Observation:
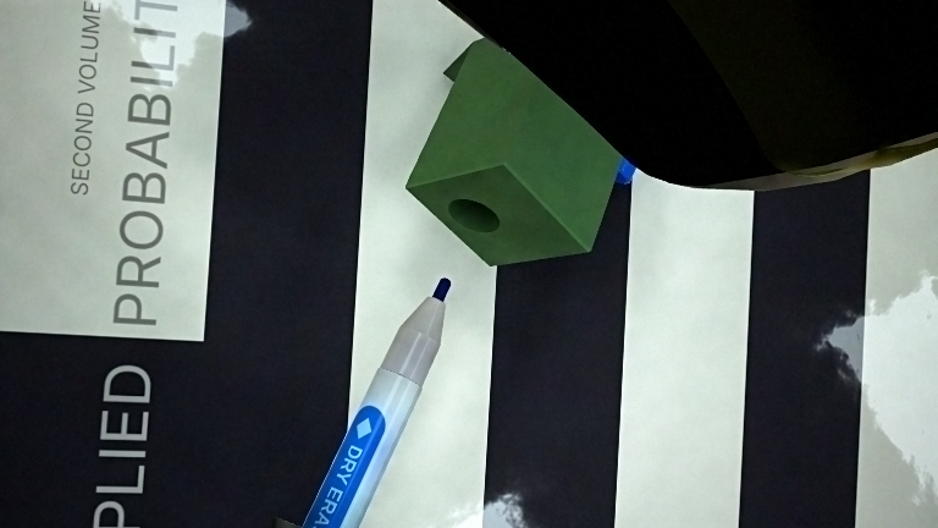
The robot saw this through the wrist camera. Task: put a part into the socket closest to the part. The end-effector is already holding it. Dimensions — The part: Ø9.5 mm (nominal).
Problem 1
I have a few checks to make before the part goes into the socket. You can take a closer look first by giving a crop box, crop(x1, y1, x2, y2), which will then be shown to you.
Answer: crop(250, 180, 580, 510)
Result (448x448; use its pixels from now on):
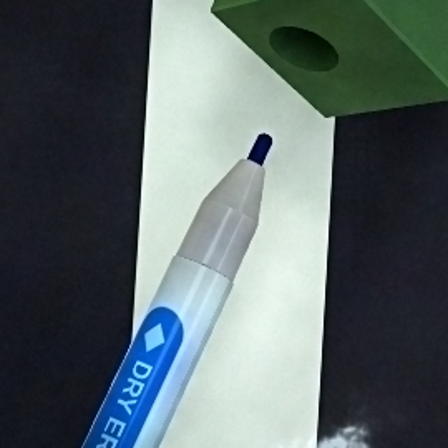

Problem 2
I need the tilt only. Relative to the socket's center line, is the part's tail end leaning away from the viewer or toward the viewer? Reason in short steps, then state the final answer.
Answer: If it were straight, the part would be seen about 64° from end-on
It's seen about 75° from end-on
Its tail end leans 75 - 64 = 11° away from the viewer, so its leading end points toward the viewer
=> away

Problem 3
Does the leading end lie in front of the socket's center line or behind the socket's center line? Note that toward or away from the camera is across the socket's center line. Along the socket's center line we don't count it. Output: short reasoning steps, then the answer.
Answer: Leading end at (267, 134), socket at (303, 49)
Gap along the axis ≈ 12.0 mm
Pushed straight in, it lands at (295, 69)
Its miss has a component of 21.6 px away from the viewer
Scale that way ≈ 3.37 px/mm
Offset = 21.6 / 3.37 = 6.4 mm
=> behind

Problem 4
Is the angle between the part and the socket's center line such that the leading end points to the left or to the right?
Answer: right

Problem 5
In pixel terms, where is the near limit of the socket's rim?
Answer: (311, 31)

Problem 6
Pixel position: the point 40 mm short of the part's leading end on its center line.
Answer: (148, 388)

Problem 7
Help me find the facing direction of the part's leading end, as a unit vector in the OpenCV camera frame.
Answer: [0.40, -0.87, 0.29]

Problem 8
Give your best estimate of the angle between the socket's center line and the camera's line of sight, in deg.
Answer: 59 degrees

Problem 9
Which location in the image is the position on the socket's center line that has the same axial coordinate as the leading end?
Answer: (275, 116)

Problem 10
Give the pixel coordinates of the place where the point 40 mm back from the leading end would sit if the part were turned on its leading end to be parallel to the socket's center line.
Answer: (162, 384)

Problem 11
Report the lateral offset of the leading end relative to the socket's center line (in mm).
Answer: 6.4 mm

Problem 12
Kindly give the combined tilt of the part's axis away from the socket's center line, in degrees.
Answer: 11 degrees
